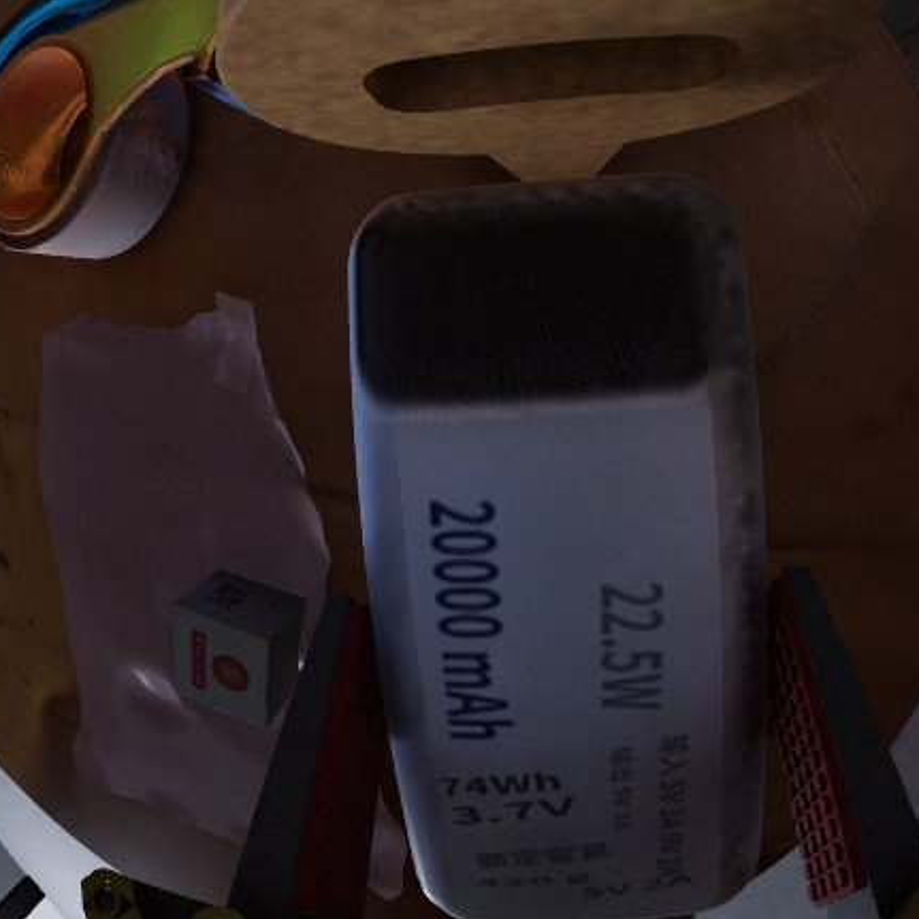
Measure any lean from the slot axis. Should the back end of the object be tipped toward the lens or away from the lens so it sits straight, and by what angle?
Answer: Away from the lens, 8°

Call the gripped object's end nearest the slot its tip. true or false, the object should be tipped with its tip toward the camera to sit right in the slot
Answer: true

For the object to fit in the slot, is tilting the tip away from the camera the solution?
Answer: No

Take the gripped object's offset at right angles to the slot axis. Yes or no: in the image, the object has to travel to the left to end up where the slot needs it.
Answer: No

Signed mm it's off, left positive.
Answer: 4.4 mm

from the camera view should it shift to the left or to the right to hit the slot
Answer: to the right
